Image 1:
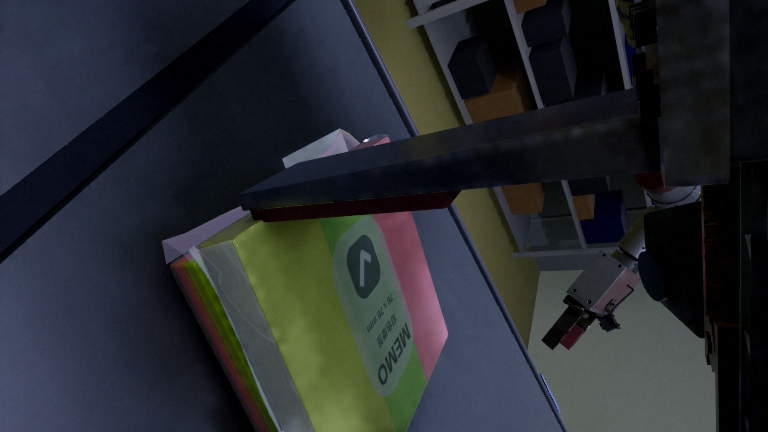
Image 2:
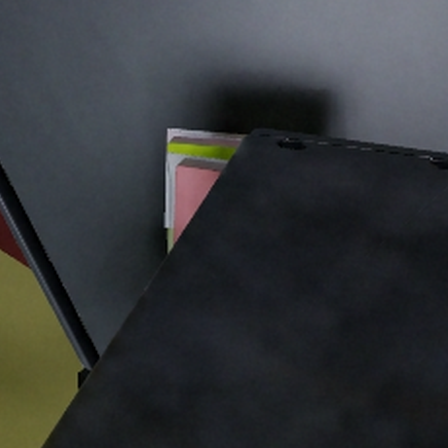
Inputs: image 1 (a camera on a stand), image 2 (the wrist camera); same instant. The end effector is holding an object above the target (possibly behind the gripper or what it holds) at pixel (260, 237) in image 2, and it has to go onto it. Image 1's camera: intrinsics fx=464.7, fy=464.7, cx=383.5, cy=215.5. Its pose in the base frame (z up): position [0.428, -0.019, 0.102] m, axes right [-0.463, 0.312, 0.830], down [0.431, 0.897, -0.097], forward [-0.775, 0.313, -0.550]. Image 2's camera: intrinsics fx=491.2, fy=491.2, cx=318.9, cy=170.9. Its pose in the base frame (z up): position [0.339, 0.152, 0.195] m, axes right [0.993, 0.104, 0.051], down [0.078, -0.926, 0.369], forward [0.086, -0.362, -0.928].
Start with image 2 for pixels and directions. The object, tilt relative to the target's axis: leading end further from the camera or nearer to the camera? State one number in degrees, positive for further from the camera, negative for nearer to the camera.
0
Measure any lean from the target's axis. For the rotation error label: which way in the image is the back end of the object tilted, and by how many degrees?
Left, 6°
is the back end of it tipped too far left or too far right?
left
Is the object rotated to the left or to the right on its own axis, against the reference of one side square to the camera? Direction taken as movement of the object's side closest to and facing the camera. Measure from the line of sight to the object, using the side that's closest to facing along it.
Left
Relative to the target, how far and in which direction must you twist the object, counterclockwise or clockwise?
Twist it 2° counterclockwise.
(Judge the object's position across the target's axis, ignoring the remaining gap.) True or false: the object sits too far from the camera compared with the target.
True
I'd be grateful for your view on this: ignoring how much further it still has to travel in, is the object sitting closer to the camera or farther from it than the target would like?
farther
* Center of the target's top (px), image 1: (345, 306)
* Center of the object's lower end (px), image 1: (347, 306)
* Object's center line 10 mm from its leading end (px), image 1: (377, 305)
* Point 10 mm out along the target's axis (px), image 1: (371, 307)
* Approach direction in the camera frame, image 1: [-0.83, 0.10, 0.55]
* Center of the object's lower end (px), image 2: (272, 254)
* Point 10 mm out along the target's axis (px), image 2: (258, 249)
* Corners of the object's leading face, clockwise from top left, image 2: (167, 149), (397, 182), (363, 346), (164, 318)
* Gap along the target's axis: 6.5 mm
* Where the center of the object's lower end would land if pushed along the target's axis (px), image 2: (273, 246)
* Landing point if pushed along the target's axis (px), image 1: (330, 306)
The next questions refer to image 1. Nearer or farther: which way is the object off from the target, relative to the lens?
Nearer
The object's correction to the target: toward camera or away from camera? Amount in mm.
Away from camera, 7.1 mm.
